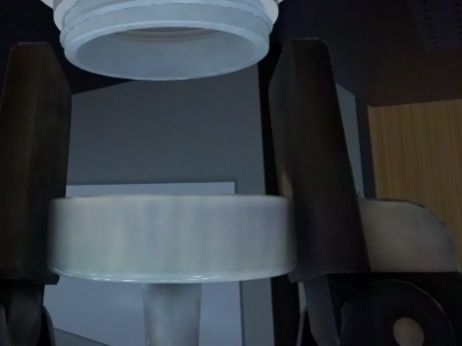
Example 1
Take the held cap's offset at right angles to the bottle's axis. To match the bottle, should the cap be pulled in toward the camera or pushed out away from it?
Pulled in
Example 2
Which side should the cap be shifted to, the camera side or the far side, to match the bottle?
The camera side, 3.7 mm.
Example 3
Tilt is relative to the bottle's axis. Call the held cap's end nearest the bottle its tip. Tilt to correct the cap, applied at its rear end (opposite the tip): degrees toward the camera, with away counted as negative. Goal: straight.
-4.8°
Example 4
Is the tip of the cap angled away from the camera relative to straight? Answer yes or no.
yes
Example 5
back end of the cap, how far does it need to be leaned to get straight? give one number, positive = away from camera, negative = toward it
+4.8°
